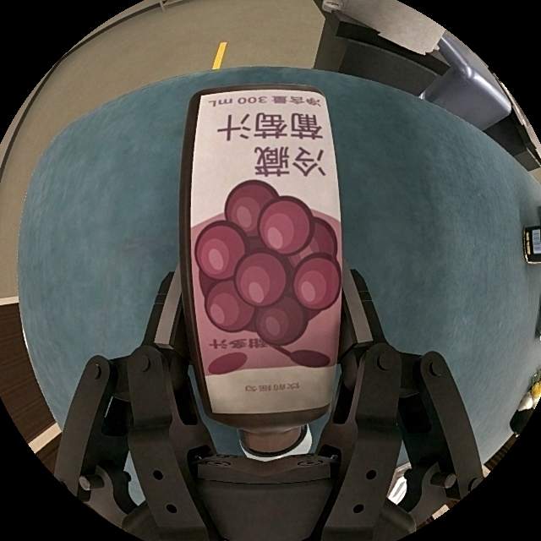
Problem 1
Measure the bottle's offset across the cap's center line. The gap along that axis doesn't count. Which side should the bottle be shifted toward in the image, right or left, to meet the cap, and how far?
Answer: Right, 1 mm
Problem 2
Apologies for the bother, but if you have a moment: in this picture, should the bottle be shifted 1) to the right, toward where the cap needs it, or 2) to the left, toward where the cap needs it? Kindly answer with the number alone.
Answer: 1
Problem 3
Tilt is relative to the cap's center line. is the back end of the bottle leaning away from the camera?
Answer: no
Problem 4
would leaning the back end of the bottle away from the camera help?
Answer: yes
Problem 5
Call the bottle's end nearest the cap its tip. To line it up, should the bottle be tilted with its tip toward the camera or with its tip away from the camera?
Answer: Tilt it 8° with its tip toward the camera.
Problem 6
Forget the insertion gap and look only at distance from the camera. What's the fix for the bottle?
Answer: Move it away from the camera.
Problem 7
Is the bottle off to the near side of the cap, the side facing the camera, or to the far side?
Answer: near
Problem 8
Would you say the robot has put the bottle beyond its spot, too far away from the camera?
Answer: No
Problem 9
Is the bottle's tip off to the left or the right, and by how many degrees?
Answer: The left, 12°
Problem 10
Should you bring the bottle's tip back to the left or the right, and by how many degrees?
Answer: The right, 12°
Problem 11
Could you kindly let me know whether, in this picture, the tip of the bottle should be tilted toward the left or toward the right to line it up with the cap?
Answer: The tip should be tilted toward the right.
